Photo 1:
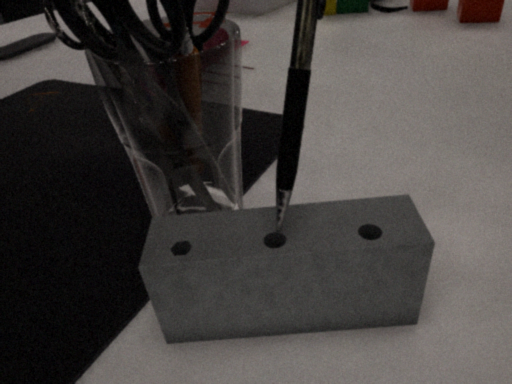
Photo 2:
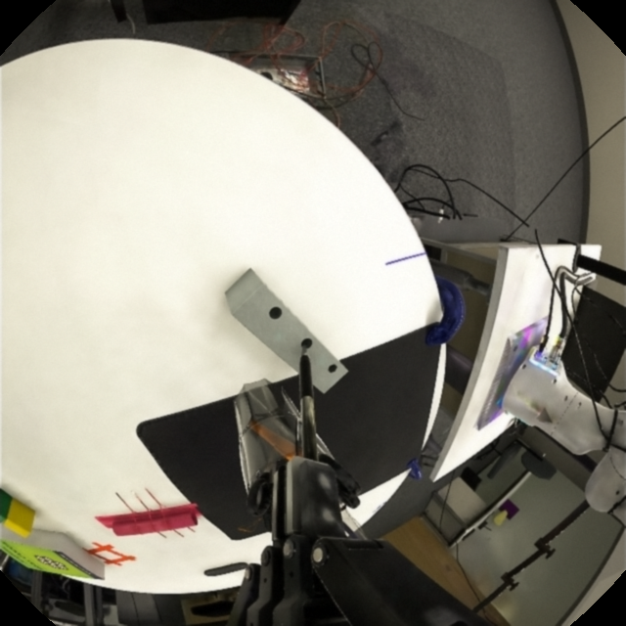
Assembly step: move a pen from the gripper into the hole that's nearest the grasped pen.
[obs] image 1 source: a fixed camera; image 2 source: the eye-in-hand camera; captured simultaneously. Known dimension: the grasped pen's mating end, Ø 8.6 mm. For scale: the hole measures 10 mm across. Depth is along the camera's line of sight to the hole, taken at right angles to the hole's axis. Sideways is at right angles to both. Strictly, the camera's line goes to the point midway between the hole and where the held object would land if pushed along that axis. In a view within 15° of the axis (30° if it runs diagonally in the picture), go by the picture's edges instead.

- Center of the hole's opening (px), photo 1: [274, 240]
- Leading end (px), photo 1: [278, 231]
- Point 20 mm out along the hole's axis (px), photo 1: [271, 203]
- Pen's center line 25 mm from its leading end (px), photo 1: [285, 176]
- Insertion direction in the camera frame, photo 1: [0.09, 0.80, 0.59]
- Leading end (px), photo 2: [304, 345]
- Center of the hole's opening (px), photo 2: [306, 343]
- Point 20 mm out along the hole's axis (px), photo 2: [315, 355]
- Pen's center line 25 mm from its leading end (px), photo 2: [305, 362]
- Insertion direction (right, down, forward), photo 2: [-0.38, -0.36, 0.85]
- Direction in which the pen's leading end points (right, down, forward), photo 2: [-0.05, -0.40, 0.91]
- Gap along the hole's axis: 3 mm
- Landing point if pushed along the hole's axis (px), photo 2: [303, 344]
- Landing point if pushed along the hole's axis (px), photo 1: [279, 235]
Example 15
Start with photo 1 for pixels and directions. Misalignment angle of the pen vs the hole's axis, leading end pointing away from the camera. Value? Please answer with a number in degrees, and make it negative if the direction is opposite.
-16
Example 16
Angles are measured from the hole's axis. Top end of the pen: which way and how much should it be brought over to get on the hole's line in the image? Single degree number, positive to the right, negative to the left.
-11°
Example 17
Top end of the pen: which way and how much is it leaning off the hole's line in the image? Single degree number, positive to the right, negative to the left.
11°
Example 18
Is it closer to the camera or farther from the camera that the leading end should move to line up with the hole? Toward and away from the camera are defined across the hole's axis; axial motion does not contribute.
Closer
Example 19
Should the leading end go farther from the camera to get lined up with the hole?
No
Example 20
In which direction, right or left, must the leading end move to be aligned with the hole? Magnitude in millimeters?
2 mm left
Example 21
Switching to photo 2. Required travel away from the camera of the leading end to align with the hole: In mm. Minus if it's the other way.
2
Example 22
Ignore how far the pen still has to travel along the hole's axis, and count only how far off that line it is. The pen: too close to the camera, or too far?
Too close
